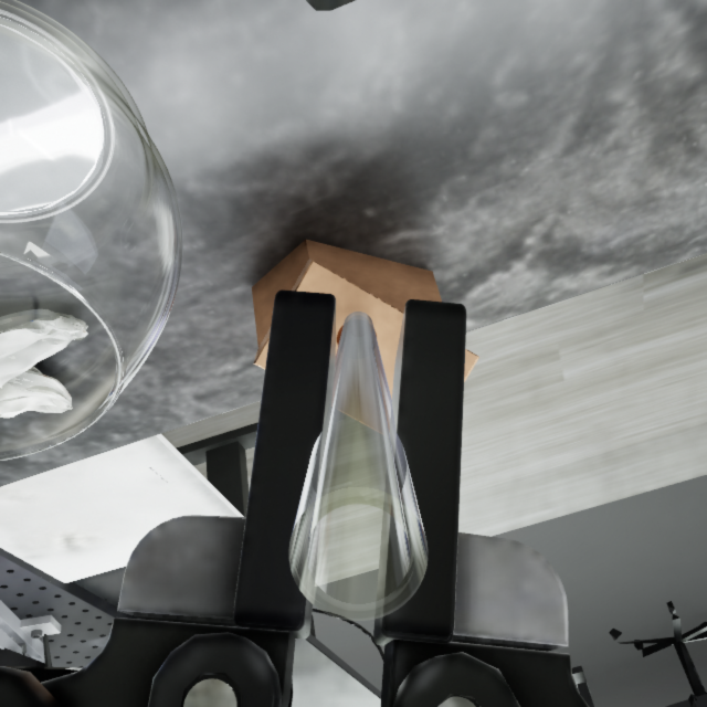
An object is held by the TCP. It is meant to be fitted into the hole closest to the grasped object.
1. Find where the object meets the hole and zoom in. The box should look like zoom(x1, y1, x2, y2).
zoom(290, 260, 420, 390)
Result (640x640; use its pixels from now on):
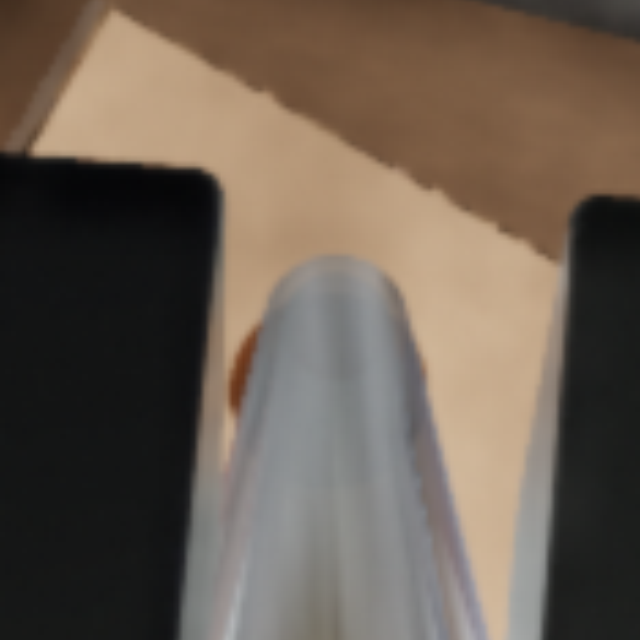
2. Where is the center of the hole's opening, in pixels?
[329, 391]
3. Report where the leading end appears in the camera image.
[335, 326]
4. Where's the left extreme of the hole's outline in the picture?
[229, 392]
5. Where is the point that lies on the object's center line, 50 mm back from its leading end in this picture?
[335, 396]
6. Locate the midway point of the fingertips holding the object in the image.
[381, 366]
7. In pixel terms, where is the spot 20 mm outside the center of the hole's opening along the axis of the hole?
[356, 427]
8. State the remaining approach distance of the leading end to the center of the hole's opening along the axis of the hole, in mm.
Hard to tell when looking along the axis: roughly 0 to 22 mm. A side view would settle it.
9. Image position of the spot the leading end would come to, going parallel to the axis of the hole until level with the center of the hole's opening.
[335, 325]
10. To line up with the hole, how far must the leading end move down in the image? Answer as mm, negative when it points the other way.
+5
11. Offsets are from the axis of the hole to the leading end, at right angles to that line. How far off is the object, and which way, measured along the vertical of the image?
5 mm toward the top
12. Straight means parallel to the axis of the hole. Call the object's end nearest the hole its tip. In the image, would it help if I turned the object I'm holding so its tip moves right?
No
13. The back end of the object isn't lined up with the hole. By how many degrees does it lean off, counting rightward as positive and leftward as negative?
-5°
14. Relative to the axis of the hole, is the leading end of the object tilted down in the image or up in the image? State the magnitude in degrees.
Down, 1 degree
